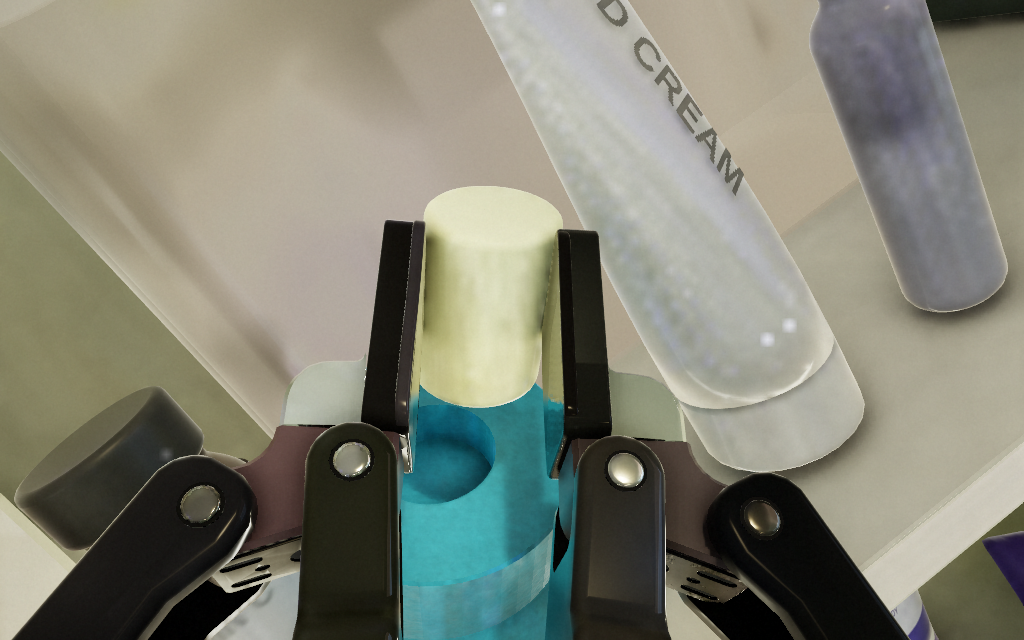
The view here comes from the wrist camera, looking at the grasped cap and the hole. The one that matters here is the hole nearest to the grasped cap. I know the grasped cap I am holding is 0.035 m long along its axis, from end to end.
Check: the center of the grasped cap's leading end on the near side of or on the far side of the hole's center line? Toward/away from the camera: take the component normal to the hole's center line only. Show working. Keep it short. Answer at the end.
Leading end at (475, 371), hole at (433, 451)
Gap along the axis ≈ 26.8 mm
Pushed straight in, it lands at (475, 454)
Its miss has a component of 4.9 px to the near side
Scale that way ≈ 3.6 px/mm
Offset = 4.9 / 3.6 = 1.4 mm
So: Near side

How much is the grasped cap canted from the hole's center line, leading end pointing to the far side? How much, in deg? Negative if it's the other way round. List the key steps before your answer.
If it were straight, the grasped cap would be seen about 44° from end-on
It's seen about 54° from end-on
Its rear end leans 54 - 44 = 10° to the far side, so its leading end points to the near side
So: -10

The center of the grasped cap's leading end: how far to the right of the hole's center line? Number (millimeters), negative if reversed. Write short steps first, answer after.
Leading end at (475, 371), hole at (433, 451)
Gap along the axis ≈ 26.8 mm
Pushed straight in, it lands at (475, 454)
Its miss has a component of 41.7 px right
Scale that way ≈ 4.5 px/mm
Offset = 41.7 / 4.5 = 9.3 mm
So: +9.3

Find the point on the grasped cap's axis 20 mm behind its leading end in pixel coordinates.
(483, 284)

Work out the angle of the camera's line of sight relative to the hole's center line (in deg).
38

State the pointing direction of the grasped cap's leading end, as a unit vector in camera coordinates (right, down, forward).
[-0.10, 0.84, 0.53]

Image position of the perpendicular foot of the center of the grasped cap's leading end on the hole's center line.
(429, 368)

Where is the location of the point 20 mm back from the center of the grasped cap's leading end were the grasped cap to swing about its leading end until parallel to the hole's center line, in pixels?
(475, 295)
